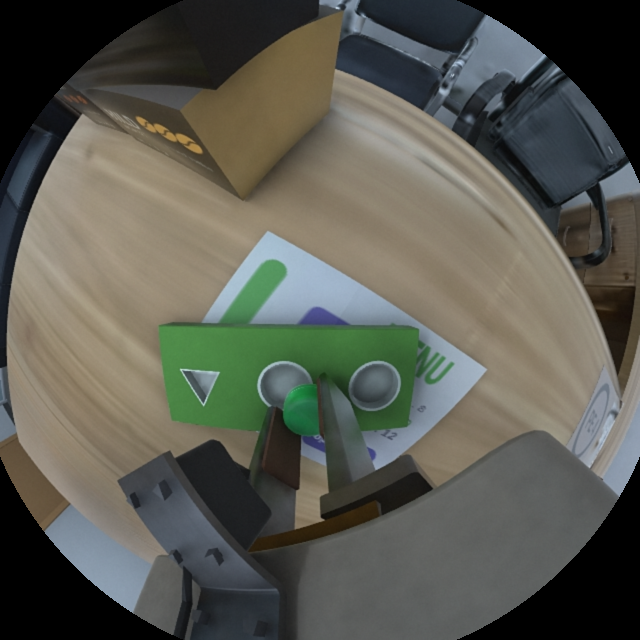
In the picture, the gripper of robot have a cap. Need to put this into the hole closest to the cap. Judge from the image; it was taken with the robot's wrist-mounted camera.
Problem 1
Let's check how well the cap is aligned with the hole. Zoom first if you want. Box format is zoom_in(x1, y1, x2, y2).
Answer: zoom_in(200, 330, 350, 480)
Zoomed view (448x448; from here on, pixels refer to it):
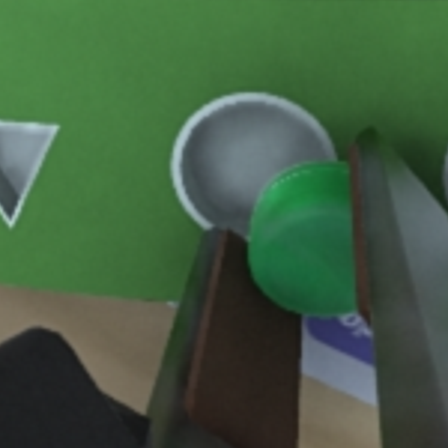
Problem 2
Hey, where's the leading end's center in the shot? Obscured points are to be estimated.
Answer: [324, 219]
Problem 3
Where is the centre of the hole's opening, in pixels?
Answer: [254, 173]
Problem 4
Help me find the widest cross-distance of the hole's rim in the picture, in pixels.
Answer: 150
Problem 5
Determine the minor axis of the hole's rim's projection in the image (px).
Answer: 136
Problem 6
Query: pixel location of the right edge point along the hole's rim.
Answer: [329, 181]
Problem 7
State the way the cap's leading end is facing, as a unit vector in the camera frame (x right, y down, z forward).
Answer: [-0.06, -0.28, 0.96]
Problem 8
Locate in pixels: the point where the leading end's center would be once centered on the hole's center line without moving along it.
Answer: [252, 179]
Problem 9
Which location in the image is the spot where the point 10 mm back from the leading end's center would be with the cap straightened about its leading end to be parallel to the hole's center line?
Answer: [325, 241]
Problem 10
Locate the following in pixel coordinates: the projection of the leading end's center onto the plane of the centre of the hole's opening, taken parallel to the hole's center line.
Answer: [324, 212]
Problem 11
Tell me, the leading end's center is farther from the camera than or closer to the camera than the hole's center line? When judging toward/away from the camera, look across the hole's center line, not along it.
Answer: Farther
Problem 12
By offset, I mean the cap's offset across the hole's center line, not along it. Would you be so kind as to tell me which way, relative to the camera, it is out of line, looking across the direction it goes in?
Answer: Away from the camera
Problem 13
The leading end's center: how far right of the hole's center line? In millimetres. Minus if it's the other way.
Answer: 15.4
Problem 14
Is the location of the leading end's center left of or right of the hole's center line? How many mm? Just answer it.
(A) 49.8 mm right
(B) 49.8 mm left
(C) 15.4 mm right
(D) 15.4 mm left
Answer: C
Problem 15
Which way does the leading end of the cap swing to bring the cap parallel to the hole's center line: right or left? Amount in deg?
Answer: 1.9° right
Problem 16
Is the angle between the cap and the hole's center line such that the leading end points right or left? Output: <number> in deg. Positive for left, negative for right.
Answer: 1.9
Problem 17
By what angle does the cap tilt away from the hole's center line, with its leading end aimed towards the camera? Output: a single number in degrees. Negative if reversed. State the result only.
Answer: 10.4
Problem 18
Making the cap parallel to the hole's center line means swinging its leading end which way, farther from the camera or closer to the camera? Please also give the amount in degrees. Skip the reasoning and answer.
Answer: 10.4° farther
